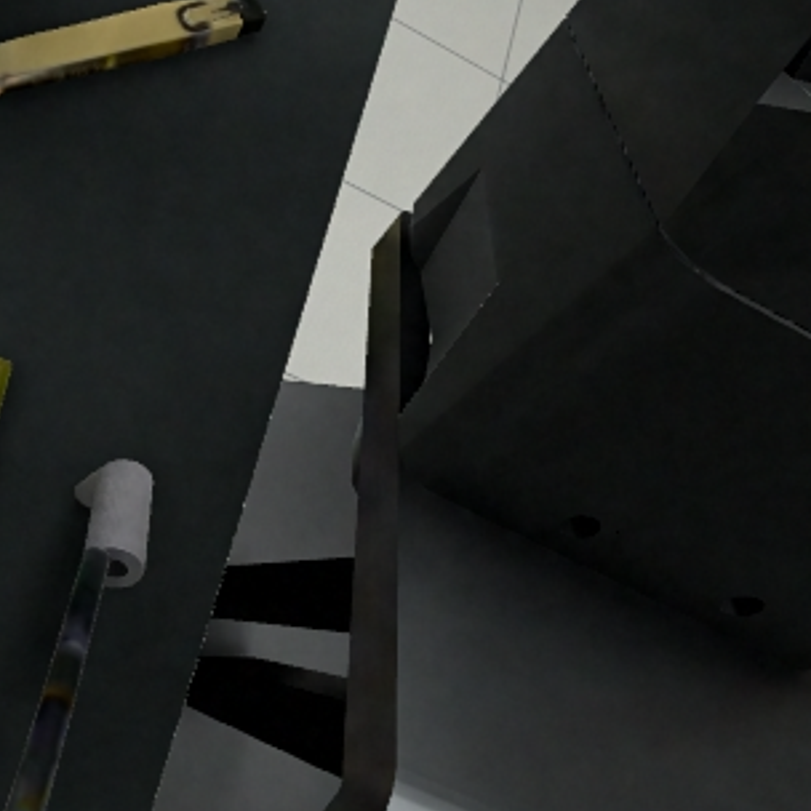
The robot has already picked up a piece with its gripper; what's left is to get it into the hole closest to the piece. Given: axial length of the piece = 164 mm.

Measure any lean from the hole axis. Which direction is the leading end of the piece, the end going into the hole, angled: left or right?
right
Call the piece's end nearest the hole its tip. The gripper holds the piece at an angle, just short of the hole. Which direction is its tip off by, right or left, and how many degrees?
Right, 4 degrees
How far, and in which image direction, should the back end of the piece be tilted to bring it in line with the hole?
4° to the right
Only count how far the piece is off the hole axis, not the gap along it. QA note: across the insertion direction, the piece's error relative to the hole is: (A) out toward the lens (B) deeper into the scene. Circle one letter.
A
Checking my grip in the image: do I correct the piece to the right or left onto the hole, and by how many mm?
Right, 5 mm
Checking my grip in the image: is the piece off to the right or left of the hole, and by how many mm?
Left, 5 mm
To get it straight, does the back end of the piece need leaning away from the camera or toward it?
Away from the camera
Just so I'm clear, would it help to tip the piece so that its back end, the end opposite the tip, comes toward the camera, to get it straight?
No
